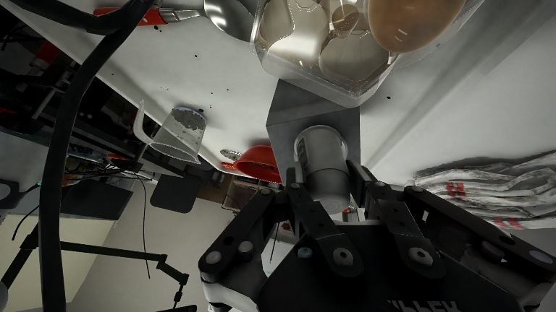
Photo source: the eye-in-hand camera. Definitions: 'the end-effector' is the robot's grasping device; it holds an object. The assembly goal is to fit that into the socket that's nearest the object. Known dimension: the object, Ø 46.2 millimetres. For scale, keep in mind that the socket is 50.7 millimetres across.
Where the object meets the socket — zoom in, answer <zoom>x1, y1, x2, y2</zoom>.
<zoom>190, 60, 390, 260</zoom>
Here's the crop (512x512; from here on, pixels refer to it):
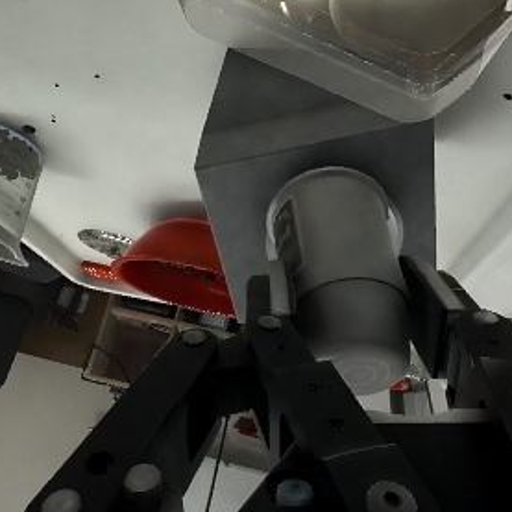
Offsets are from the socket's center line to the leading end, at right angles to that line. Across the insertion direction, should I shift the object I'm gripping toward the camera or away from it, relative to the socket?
I should shift it away from the camera.
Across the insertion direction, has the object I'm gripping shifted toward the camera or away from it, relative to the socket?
It has shifted toward the camera.
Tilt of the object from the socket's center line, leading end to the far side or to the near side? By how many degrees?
near side, 10°
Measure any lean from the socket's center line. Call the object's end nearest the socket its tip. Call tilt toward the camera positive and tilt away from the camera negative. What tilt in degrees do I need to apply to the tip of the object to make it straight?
-10°
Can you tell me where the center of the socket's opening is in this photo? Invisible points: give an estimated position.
(333, 241)
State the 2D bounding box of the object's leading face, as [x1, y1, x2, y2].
[266, 165, 386, 259]
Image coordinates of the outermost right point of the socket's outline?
(396, 224)
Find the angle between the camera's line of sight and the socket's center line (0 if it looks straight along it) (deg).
32°
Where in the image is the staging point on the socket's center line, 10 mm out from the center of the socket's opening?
(337, 254)
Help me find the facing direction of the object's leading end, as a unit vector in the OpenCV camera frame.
[0.01, -0.67, 0.74]
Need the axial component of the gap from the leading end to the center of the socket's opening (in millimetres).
5.1 mm
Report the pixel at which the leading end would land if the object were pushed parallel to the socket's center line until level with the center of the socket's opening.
(324, 209)
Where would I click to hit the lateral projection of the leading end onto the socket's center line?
(335, 248)
